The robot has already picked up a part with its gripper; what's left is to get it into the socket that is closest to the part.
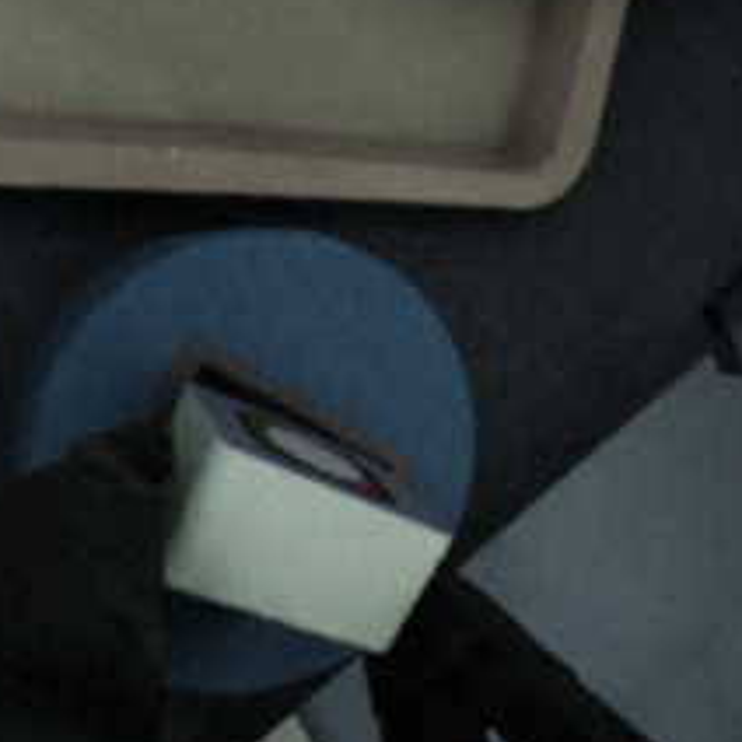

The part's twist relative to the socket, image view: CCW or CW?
CCW

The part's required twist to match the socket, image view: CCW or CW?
CW

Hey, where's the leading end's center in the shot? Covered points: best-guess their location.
x=259, y=475

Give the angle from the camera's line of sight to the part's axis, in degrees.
22°

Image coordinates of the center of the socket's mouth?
x=269, y=483

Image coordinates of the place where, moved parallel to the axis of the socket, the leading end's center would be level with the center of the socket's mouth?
x=252, y=469

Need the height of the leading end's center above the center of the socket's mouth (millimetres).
3.8 mm

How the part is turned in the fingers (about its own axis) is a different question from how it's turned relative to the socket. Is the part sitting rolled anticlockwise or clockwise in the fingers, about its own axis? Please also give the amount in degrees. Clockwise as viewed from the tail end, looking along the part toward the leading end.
Anticlockwise, 4°

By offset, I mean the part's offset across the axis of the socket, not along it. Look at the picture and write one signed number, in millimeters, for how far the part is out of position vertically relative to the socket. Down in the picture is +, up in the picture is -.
-2.8 mm

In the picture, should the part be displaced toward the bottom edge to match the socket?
Yes

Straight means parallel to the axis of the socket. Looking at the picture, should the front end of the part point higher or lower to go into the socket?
lower

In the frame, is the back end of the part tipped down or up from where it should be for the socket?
down

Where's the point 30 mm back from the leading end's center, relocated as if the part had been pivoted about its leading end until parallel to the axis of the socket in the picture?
x=331, y=530
